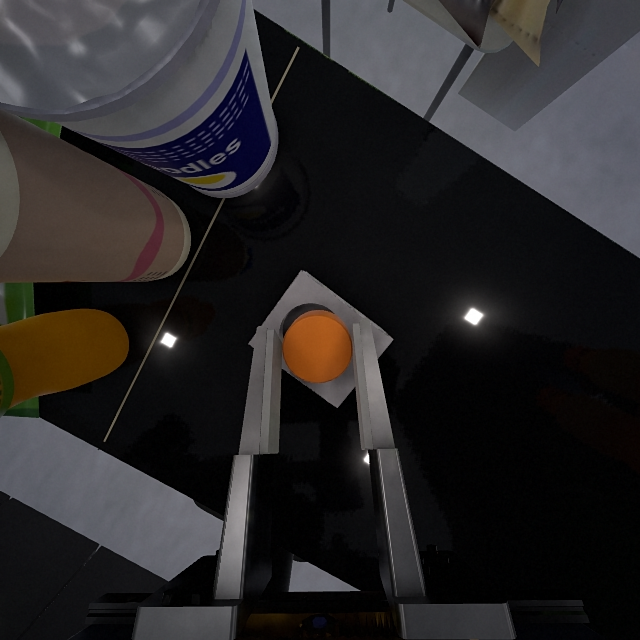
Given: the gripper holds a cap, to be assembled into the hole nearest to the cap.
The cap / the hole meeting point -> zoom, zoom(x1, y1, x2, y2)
zoom(260, 270, 390, 400)
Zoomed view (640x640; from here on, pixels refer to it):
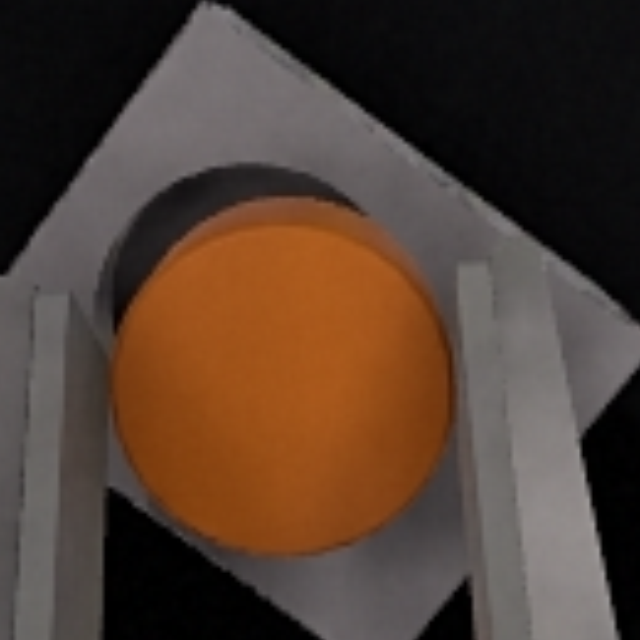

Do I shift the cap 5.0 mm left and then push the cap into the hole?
Yes. It's already straight, so go ahead.
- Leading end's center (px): (289, 350)
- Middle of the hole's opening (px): (250, 321)
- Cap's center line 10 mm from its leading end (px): (285, 373)
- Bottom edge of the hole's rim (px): (251, 473)
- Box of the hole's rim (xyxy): [94, 163, 408, 472]
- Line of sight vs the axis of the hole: 13 degrees
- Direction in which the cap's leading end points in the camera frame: [0.04, -0.15, 0.99]

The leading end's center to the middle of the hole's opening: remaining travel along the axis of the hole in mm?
Can't tell exactly from nearly end-on: probably 9 to 24 mm. A look from the side would help.
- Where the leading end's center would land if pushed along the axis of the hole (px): (294, 324)
